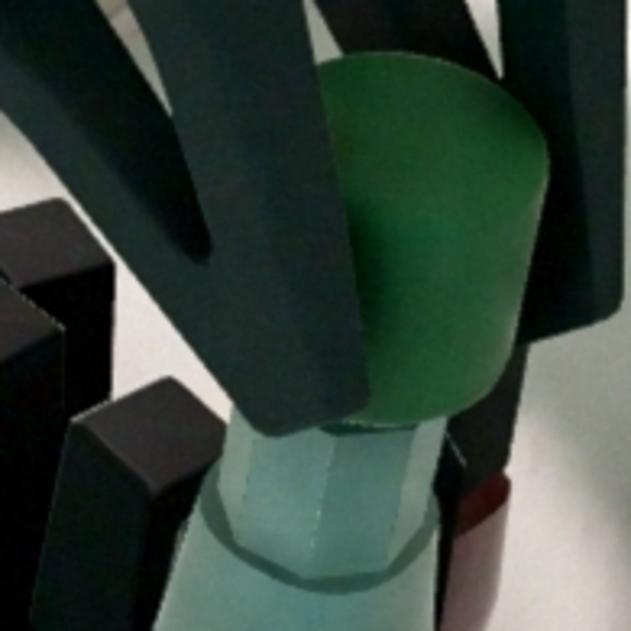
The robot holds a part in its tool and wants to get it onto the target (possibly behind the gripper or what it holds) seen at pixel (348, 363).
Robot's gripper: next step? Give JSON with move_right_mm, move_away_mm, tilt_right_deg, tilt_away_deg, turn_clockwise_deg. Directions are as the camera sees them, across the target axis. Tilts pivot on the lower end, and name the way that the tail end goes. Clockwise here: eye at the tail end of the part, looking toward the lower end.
{"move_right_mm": -1.4, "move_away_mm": 1.3, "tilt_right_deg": 1, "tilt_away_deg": -1, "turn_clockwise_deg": 0}
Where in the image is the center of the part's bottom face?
(370,340)
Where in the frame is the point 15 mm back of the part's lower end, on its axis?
(395,197)
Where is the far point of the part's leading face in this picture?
(387,256)
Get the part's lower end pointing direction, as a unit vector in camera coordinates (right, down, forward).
[-0.17, 0.79, 0.59]
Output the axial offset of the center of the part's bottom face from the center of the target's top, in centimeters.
0.4 cm
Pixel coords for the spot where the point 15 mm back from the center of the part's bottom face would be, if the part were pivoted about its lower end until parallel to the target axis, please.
(399,200)
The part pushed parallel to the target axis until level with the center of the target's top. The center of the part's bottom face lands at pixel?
(363,376)
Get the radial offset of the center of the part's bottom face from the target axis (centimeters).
0.2 cm
